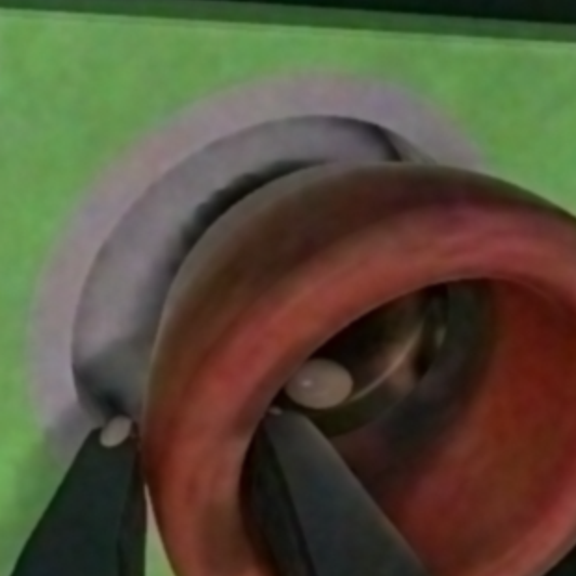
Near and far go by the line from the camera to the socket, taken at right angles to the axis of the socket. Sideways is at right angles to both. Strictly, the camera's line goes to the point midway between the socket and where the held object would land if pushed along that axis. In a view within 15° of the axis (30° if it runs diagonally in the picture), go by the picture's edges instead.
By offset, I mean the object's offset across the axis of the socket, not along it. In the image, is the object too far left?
No
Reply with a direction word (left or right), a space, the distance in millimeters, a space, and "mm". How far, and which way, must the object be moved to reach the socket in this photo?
left 5.0 mm
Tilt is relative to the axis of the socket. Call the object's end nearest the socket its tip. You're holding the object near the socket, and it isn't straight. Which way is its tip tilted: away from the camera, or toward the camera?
toward
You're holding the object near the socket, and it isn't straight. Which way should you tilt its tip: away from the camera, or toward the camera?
away
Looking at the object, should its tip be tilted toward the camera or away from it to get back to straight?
away
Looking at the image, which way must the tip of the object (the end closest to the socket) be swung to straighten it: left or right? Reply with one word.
left
